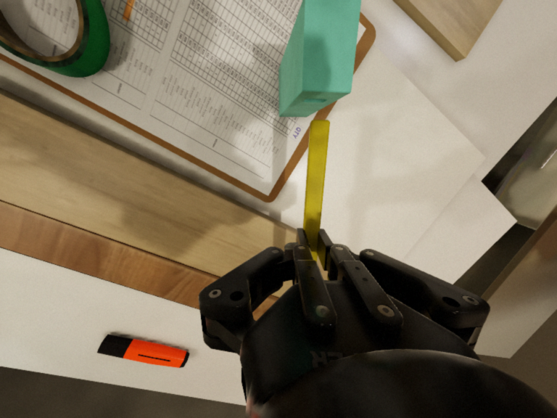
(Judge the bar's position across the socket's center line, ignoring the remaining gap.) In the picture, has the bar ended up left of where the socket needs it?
No

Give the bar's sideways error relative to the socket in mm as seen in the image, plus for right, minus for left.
+5 mm

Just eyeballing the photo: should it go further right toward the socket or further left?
It should go further left.

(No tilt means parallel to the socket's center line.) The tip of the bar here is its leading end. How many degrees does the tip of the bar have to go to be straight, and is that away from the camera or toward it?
4°, toward the camera
